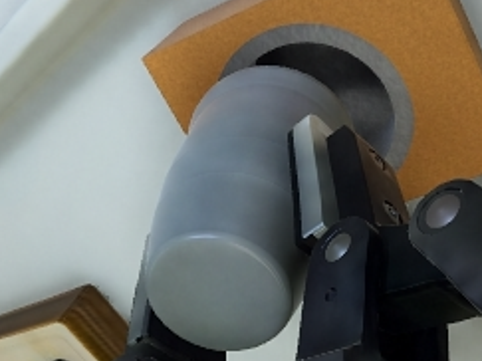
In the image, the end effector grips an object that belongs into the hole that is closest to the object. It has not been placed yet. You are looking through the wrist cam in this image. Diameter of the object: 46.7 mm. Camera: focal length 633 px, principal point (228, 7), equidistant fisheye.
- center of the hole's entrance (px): (311, 121)
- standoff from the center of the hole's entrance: 8.1 mm
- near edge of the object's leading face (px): (303, 71)
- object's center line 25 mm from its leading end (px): (257, 185)
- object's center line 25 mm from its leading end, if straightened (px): (248, 193)

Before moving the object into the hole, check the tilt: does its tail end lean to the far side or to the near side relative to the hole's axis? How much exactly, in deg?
7° to the near side
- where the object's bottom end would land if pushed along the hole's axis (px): (278, 131)

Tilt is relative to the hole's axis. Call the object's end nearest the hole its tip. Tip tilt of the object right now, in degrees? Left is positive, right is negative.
+3°

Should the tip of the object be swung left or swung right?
It should be swung right.

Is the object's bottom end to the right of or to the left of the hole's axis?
left
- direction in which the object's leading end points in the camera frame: [0.20, -0.19, 0.96]
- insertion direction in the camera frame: [0.29, -0.29, 0.91]

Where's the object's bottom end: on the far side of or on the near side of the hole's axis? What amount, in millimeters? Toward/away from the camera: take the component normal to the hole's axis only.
7.5 mm to the far side

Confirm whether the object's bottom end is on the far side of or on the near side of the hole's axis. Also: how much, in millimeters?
7.5 mm to the far side
